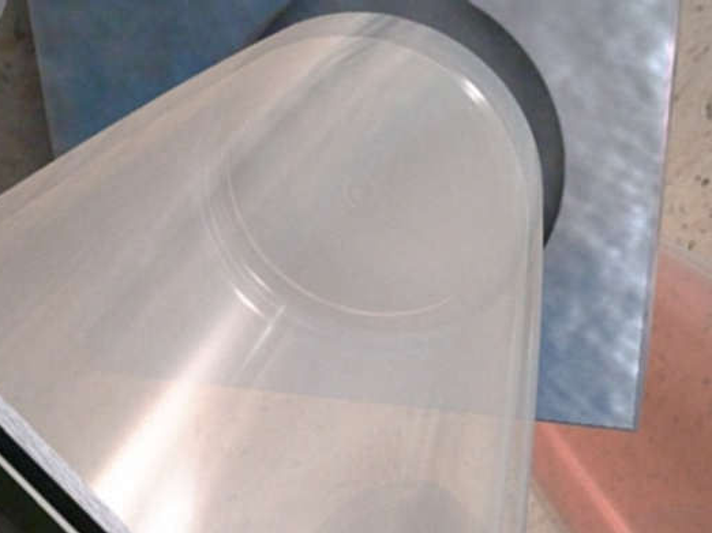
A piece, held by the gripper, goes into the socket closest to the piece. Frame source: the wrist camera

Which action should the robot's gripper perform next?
Swing the piece's back end 6.1° toward the top of the picture, pivoting on its leading end. Move the piece 1 mm toward the top of the picture. Then push it straight in.
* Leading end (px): (368, 183)
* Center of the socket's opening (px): (378, 168)
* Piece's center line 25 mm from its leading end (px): (327, 252)
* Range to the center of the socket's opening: 19.7 cm
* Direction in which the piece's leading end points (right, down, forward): [0.31, -0.56, 0.77]
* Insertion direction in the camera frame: [0.33, -0.47, 0.82]
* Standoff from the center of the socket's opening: 4 mm
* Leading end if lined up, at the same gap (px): (372, 175)
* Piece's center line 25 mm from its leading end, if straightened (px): (323, 235)
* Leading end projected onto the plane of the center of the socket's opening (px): (375, 175)
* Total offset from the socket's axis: 2 mm
